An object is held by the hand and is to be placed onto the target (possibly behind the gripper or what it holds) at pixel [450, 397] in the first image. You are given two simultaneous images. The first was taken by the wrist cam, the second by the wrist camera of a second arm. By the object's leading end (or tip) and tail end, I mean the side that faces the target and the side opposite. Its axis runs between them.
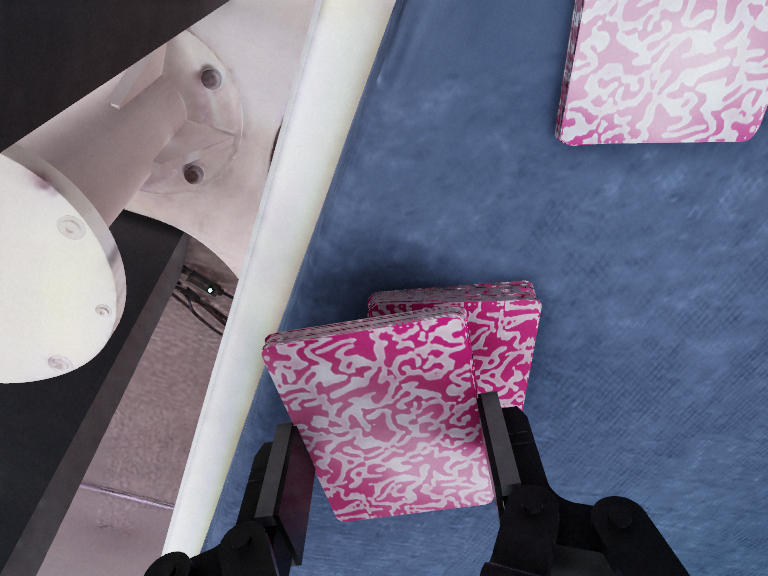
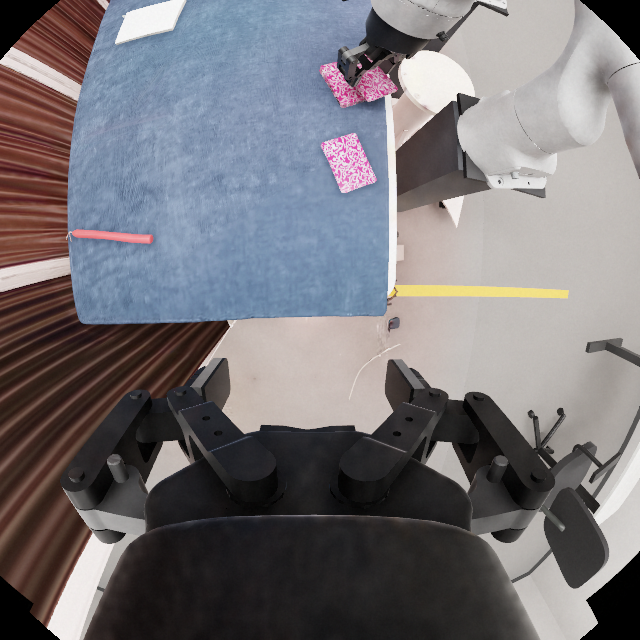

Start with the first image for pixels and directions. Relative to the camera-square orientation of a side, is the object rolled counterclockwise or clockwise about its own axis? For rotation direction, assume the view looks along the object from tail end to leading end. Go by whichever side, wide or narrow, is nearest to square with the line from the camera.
counterclockwise
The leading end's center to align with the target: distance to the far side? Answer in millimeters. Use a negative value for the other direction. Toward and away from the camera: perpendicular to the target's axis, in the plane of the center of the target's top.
17.2
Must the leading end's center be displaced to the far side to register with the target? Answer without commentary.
yes
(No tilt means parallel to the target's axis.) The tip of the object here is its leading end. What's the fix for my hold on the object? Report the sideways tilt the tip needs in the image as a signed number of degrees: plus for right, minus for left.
-3°
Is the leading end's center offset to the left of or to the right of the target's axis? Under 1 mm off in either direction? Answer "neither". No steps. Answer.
left
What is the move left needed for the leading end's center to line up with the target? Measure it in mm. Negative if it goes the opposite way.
-21.6
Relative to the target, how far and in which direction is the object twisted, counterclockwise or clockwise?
It's twisted 11° counterclockwise.
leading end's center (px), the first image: (391, 422)
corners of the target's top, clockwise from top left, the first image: (369, 306), (545, 299), (513, 469), (375, 475)
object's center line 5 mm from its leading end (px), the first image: (391, 434)
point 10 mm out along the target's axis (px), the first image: (454, 417)
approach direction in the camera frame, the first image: [-0.05, -0.56, 0.83]
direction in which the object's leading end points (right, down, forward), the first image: [0.00, -0.57, 0.82]
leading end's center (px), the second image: (366, 76)
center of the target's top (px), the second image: (347, 80)
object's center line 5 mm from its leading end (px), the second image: (367, 75)
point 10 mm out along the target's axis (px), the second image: (347, 77)
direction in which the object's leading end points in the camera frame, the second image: [-0.10, -0.23, 0.97]
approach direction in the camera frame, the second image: [-0.06, -0.26, 0.96]
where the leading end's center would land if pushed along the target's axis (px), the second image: (363, 83)
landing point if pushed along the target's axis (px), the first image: (387, 372)
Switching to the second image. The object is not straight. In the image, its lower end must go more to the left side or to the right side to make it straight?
right
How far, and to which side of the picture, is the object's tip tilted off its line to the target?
2° to the left
